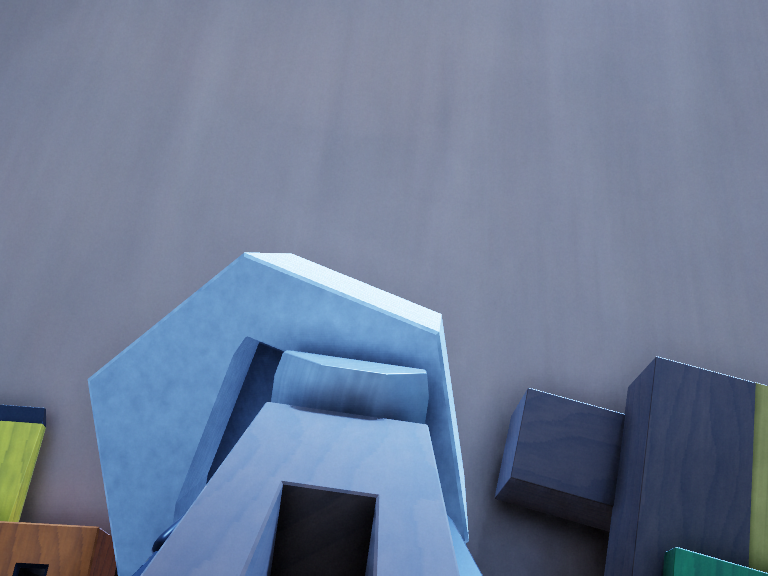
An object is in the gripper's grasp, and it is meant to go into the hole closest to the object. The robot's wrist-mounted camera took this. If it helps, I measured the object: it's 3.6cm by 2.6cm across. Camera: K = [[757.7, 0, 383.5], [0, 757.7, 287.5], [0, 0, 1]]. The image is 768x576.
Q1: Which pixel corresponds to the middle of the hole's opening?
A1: (274, 459)
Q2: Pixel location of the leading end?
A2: (341, 460)
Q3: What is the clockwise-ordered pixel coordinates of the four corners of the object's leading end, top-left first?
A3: (281, 347), (431, 369), (400, 570), (253, 550)
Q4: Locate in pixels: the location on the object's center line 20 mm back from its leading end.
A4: (333, 500)
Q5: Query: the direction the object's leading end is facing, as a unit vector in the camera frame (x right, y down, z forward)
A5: [0.00, -0.07, 1.00]
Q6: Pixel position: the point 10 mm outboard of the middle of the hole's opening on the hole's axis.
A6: (260, 475)
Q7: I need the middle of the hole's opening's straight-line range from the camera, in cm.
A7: 14.0 cm
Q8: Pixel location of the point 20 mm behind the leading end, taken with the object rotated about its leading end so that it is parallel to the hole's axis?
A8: (322, 496)
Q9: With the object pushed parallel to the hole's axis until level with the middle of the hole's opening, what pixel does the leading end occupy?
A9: (343, 457)
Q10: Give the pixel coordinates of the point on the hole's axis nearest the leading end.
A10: (271, 463)
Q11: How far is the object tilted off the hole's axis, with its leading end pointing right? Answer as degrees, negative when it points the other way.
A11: -5
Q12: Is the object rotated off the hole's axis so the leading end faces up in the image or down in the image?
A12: Up
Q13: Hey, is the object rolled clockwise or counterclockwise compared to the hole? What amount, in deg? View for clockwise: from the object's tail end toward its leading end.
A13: 14° counterclockwise
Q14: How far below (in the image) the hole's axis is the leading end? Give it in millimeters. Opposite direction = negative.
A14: -0.7
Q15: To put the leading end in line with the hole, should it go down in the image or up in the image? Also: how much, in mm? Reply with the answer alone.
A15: 0.7 mm down
